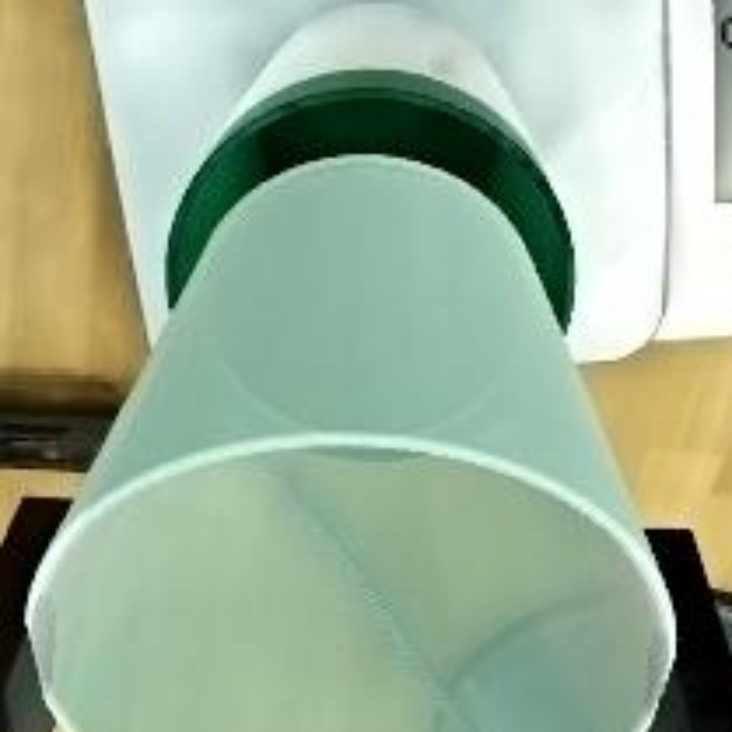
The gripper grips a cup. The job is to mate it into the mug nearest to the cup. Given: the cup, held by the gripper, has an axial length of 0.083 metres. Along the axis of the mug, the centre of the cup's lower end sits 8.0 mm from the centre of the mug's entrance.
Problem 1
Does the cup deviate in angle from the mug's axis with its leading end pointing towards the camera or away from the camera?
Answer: Towards
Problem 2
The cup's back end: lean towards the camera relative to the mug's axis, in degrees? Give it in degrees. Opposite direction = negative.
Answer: -6
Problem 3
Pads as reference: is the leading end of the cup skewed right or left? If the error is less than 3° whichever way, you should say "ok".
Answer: ok
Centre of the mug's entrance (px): (369, 290)
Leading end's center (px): (366, 305)
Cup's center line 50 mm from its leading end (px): (357, 502)
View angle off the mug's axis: 26°
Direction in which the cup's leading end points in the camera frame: [0.13, -0.52, 0.85]
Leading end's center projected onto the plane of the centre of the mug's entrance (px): (367, 285)
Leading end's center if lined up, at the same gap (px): (368, 310)
